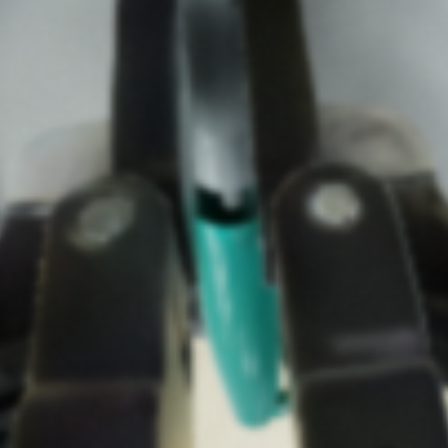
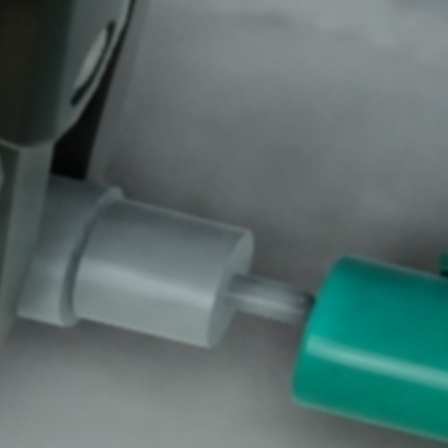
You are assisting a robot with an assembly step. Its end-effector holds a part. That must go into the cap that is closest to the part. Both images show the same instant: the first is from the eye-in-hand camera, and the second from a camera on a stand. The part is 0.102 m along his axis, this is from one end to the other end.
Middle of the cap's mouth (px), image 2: (318, 327)
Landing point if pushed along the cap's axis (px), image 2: (320, 311)
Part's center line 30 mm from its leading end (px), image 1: (214, 30)
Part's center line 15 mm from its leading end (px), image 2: (118, 261)
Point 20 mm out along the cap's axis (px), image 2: (54, 261)
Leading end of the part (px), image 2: (316, 310)
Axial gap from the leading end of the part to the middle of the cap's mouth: 0.3 mm
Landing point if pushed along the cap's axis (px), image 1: (233, 207)
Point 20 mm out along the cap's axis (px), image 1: (218, 88)
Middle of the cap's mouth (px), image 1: (230, 200)
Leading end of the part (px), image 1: (232, 206)
